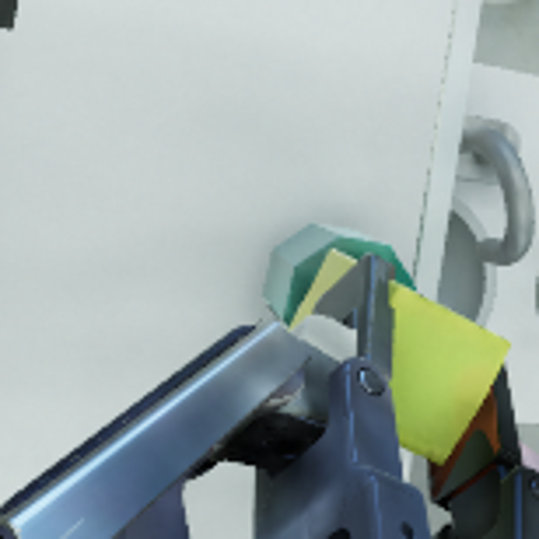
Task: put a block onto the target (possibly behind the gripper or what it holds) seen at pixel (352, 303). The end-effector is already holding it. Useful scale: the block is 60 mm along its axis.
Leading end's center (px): (351, 320)
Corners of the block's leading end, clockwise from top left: (330, 247), (421, 294), (372, 390), (277, 347)
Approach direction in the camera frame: [-0.36, -0.05, 0.93]
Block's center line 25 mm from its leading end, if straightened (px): (377, 341)
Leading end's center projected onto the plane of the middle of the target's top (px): (343, 313)
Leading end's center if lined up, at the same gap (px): (361, 310)

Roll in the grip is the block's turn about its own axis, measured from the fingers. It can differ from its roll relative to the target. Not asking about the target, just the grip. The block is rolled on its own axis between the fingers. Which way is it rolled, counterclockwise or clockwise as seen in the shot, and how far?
Counterclockwise, 6°

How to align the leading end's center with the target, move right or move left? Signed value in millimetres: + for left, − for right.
-2.7

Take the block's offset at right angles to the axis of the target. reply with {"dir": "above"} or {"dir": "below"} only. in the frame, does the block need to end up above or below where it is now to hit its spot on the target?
{"dir": "above"}

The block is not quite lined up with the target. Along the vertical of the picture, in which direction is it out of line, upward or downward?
Downward
